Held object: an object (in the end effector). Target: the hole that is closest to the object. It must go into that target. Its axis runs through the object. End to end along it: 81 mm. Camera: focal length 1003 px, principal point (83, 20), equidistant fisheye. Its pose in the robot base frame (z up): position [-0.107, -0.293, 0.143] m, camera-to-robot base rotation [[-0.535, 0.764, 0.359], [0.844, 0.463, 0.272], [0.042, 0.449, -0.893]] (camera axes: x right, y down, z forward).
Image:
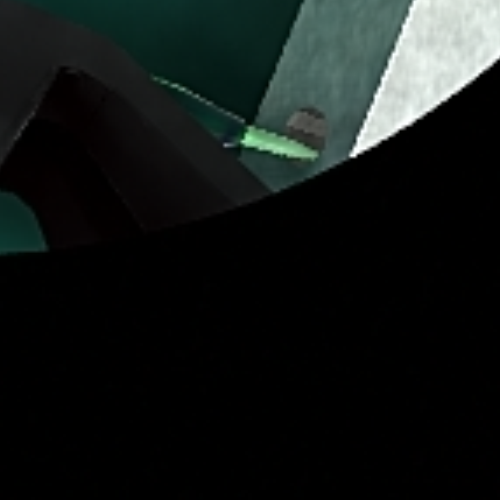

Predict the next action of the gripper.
Tilt the object's rear end 3 degrees closer to the camera, pivoting on its leading end. Shift the object 0.002 m up in the image and 0.005 m farther from the camera. Then guide it straight in.
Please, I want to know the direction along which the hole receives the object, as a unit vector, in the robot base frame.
[0.00, 0.95, -0.32]
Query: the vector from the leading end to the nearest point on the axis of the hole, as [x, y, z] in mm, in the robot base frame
[0.7, -1.6, -4.8]
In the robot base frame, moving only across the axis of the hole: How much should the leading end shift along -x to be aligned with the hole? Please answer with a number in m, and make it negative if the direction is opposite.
-0.001
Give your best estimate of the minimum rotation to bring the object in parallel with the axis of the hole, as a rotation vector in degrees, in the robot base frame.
[-2, -1, -2]
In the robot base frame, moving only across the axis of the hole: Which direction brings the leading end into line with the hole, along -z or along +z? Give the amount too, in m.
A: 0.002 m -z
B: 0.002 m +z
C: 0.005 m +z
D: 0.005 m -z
D
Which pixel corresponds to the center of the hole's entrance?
(304, 136)
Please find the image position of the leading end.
(314, 154)
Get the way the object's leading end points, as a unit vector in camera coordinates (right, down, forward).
[0.81, 0.28, 0.51]
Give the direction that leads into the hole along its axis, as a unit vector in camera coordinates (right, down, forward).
[0.79, 0.29, 0.54]
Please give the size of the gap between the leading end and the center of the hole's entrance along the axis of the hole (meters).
0.002 m
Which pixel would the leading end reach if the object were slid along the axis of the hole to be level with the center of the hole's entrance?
(326, 159)
